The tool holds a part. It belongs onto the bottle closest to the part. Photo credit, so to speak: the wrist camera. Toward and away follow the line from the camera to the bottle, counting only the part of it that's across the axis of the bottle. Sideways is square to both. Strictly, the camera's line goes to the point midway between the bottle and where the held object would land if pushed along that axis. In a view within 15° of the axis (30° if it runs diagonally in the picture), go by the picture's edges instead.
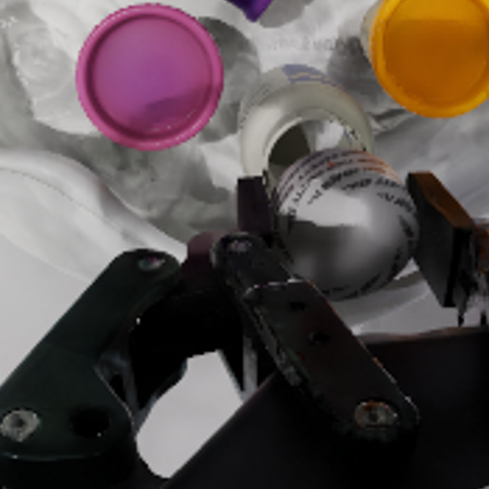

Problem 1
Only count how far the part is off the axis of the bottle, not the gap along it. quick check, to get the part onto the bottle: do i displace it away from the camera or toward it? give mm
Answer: toward the camera, 6.7 mm
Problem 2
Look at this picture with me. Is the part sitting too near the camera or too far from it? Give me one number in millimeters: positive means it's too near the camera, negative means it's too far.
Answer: -6.7 mm
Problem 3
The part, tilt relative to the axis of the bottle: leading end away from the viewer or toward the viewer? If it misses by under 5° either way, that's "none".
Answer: Toward
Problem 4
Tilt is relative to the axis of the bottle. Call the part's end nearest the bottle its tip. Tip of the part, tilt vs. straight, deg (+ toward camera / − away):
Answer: 9°
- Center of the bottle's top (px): (316, 168)
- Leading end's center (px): (334, 207)
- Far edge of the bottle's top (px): (337, 213)
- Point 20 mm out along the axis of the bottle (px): (325, 187)
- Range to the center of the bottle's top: 19.3 cm
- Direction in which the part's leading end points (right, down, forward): [-0.03, -0.45, 0.89]
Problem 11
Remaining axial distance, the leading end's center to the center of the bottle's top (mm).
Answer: Can't tell exactly from this far: about 3 to 24 mm. A closer look would help.
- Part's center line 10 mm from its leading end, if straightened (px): (340, 220)
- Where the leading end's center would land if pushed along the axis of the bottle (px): (325, 186)
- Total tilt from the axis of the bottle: 10°
